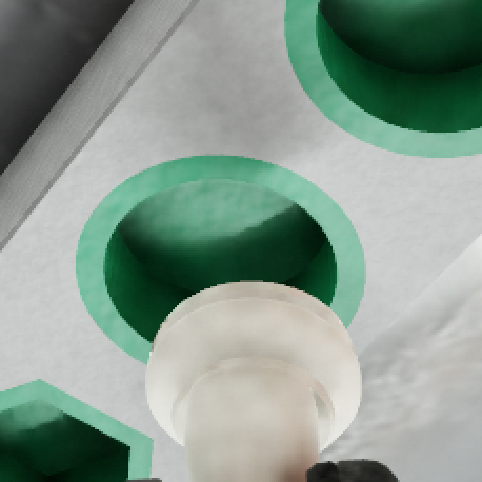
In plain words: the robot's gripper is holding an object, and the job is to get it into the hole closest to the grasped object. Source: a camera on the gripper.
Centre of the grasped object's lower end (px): x=253, y=349
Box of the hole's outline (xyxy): [103, 179, 337, 362]
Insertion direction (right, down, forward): [0.06, -0.46, 0.89]
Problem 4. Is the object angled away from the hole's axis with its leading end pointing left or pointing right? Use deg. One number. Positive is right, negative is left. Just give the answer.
-1
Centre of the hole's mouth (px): x=219, y=274
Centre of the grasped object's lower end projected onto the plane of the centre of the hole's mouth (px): x=254, y=230
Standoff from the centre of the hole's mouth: 17 mm
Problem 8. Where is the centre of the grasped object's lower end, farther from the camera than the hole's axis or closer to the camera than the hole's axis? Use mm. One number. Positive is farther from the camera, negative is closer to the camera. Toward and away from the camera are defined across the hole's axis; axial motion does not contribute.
-6
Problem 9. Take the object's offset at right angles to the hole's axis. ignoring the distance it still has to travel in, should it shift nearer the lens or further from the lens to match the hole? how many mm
further from the lens, 6 mm
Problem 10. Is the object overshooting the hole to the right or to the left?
right
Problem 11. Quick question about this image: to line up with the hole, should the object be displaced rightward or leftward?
It should be displaced leftward.
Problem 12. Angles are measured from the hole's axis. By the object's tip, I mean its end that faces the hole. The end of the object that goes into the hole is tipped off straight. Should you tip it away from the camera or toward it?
away
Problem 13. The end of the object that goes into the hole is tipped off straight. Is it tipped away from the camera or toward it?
toward
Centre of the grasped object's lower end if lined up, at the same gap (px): x=214, y=395
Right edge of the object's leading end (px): x=354, y=352
